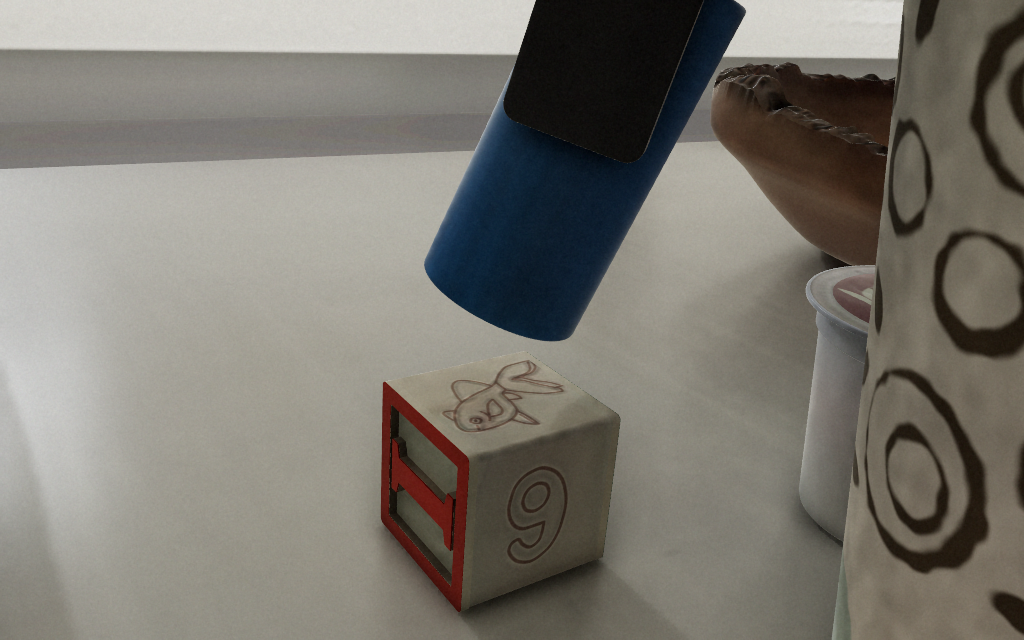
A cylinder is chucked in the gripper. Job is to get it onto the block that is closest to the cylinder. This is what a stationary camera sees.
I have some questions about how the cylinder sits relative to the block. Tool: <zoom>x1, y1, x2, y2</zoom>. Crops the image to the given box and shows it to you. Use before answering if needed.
<zoom>260, 90, 690, 520</zoom>
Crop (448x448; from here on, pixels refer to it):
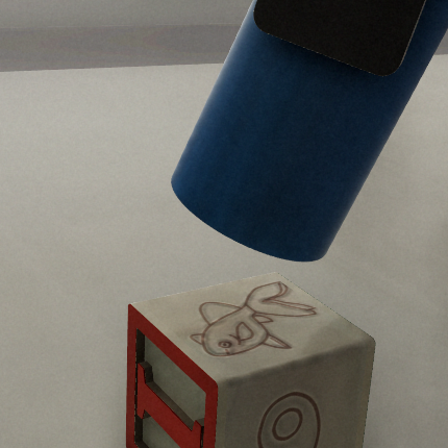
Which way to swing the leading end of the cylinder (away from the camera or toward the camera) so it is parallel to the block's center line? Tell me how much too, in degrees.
Away, 1°
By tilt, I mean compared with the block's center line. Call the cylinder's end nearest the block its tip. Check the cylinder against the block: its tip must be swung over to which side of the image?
Right
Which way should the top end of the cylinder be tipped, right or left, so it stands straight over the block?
It should be tipped left.
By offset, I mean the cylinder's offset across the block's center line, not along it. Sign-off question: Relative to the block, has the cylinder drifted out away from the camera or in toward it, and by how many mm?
Out away from the camera, 9.8 mm
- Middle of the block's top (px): (249,319)
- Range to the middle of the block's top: 15.9 cm
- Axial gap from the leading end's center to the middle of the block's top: 14.6 mm
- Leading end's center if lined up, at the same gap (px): (255,238)
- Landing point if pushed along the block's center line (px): (243,293)
